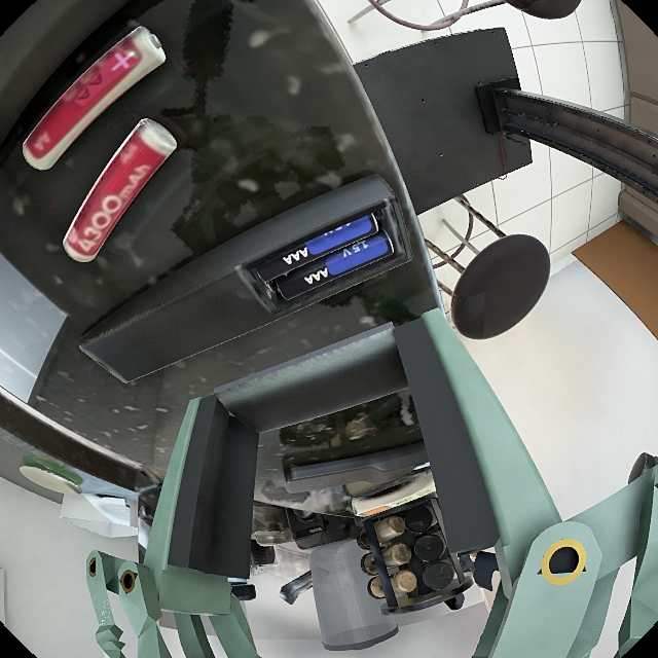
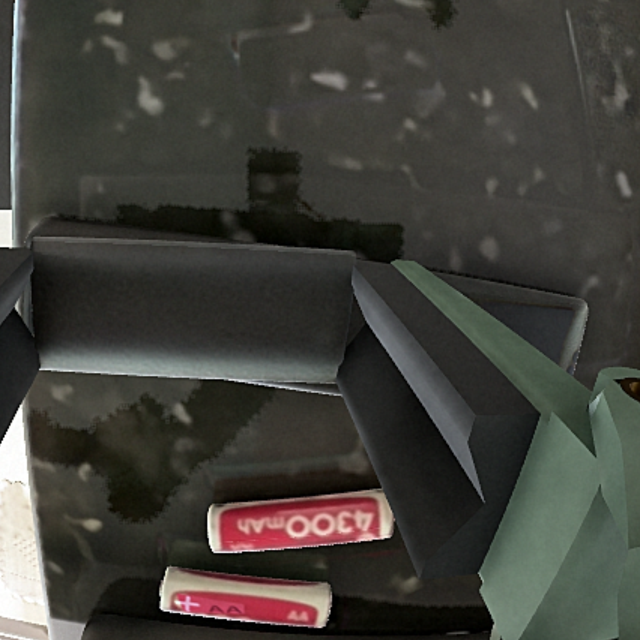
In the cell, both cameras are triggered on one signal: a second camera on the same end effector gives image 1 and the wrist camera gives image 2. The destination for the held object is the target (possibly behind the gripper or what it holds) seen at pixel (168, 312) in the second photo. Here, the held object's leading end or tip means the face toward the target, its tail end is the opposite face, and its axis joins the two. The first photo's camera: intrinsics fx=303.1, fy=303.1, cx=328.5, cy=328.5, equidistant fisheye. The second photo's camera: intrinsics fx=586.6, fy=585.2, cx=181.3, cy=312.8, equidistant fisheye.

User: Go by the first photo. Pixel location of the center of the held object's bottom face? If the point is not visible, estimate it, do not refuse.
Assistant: (314, 386)

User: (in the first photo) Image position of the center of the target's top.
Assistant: (306, 273)

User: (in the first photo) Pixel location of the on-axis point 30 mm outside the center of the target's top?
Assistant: (325, 336)

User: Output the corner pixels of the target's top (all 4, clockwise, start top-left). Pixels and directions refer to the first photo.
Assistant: (189, 292), (399, 193), (415, 261), (234, 342)

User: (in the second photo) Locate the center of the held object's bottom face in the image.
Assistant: (191, 311)

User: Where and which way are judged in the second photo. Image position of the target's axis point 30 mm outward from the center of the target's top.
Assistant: (141, 349)

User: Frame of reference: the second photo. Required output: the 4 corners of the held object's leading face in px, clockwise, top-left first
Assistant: (34, 236), (353, 250), (334, 380), (41, 366)

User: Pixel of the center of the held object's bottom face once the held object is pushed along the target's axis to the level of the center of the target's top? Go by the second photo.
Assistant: (211, 276)

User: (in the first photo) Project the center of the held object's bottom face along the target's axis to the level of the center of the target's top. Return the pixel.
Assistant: (295, 304)

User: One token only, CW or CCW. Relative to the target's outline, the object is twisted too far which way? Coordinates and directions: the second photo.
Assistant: CCW

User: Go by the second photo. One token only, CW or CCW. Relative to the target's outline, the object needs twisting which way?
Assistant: CW

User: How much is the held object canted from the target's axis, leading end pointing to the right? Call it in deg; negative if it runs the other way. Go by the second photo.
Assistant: -6.5

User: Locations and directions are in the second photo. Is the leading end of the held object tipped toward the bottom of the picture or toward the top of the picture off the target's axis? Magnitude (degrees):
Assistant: 8.6° up

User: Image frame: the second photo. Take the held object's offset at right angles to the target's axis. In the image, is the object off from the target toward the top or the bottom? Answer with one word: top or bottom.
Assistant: top

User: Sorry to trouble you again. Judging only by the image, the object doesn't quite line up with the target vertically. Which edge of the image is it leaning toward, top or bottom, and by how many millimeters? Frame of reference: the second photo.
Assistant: Top, 9 mm
